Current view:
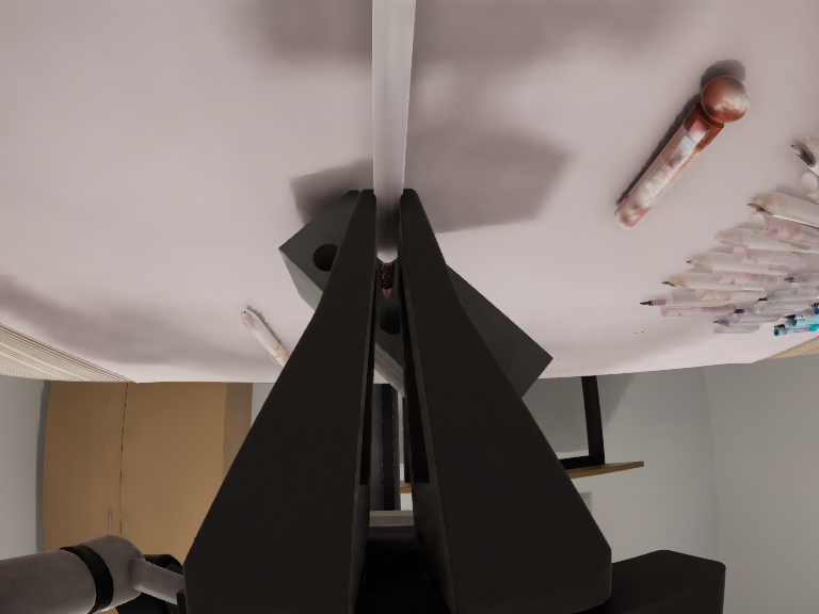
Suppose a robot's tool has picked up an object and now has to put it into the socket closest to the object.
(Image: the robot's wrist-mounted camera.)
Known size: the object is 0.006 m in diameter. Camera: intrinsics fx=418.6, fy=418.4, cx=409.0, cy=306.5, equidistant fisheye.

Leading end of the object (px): [386, 297]
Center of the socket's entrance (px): [394, 318]
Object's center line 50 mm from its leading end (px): [388, 172]
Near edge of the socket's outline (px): [393, 334]
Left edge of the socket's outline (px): [377, 317]
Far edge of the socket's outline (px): [395, 302]
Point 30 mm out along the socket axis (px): [397, 278]
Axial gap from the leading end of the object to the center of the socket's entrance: 12 mm
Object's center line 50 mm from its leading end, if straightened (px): [390, 195]
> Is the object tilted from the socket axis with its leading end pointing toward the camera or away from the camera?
Toward
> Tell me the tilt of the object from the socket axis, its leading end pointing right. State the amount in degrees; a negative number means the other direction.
+0.8
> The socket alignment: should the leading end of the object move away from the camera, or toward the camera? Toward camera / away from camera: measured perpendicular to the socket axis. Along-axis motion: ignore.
Toward
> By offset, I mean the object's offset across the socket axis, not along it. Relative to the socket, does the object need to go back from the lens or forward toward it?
Forward toward the lens, 2 mm.
